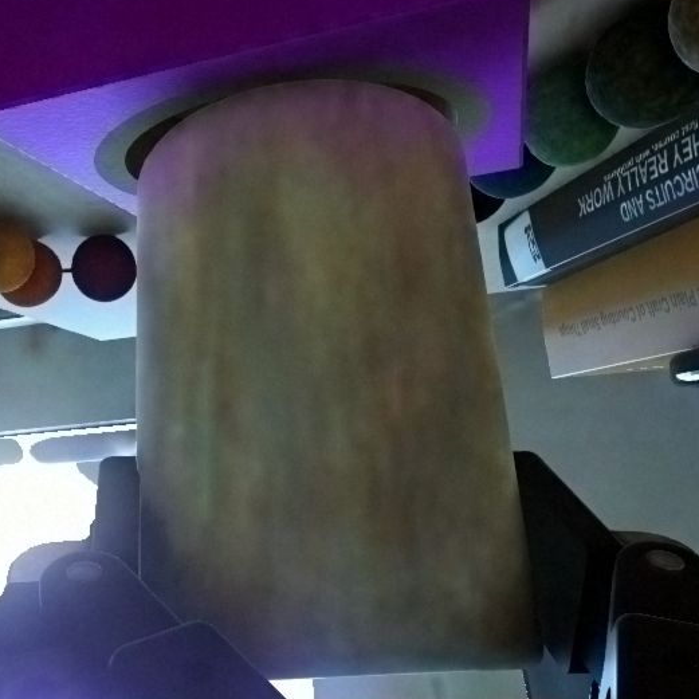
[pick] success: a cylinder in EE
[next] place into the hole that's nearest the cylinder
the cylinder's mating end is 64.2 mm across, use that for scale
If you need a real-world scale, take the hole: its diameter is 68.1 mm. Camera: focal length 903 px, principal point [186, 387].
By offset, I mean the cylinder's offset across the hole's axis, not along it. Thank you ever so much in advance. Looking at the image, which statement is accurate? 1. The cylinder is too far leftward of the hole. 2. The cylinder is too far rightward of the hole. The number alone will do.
2

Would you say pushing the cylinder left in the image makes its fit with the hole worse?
No

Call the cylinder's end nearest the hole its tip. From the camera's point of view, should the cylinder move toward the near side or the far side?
Toward the far side.

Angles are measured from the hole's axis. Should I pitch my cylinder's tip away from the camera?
No.

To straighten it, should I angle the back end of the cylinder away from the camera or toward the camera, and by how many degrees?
Away from the camera, 16 degrees

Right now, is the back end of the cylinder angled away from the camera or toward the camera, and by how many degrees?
Toward the camera, 16 degrees
